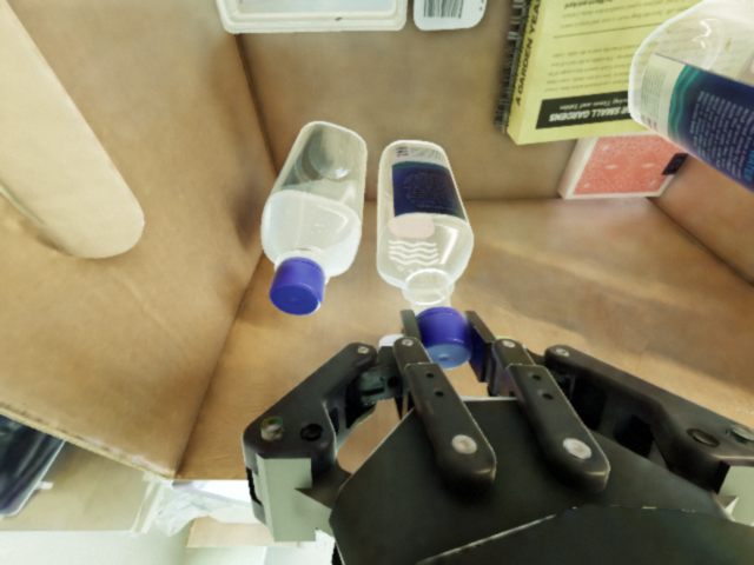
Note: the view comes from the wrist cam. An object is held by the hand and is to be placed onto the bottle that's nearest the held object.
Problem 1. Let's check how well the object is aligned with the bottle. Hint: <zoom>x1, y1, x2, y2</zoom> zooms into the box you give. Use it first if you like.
<zoom>380, 250, 500, 370</zoom>
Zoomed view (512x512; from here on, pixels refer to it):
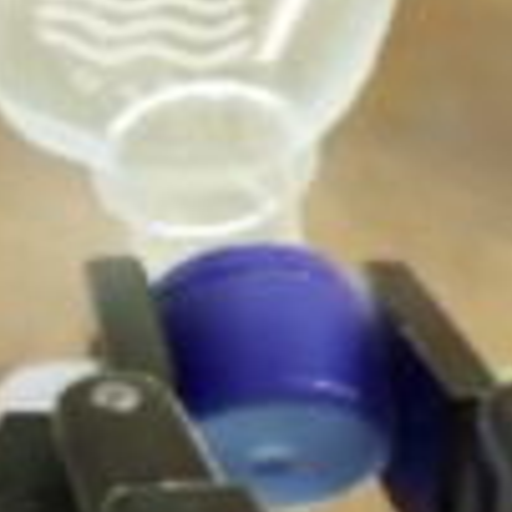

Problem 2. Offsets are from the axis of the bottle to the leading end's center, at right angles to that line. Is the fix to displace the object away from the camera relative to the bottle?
Yes

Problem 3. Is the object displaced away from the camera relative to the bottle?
No

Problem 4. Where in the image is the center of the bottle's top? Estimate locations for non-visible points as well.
(218, 262)

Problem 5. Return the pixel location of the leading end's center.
(247, 310)

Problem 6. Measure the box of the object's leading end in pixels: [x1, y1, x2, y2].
[134, 238, 362, 374]

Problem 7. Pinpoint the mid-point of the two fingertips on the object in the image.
(240, 322)

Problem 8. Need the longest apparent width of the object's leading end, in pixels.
228 px

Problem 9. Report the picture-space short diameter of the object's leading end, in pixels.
134 px

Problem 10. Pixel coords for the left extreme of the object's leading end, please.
(135, 323)

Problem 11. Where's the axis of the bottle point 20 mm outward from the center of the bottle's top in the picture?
(236, 385)

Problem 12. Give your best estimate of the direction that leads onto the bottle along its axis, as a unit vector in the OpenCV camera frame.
[0.01, -0.73, 0.69]

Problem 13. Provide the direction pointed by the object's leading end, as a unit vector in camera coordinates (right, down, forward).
[0.02, -0.71, 0.70]

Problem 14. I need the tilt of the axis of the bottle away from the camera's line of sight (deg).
53°

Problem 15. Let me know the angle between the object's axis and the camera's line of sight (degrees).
54°

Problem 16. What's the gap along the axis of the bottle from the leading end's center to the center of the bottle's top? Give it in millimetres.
13.3 mm

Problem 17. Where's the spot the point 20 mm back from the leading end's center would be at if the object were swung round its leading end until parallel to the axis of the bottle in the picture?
(269, 448)

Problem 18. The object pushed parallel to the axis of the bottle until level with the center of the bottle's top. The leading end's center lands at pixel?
(234, 230)
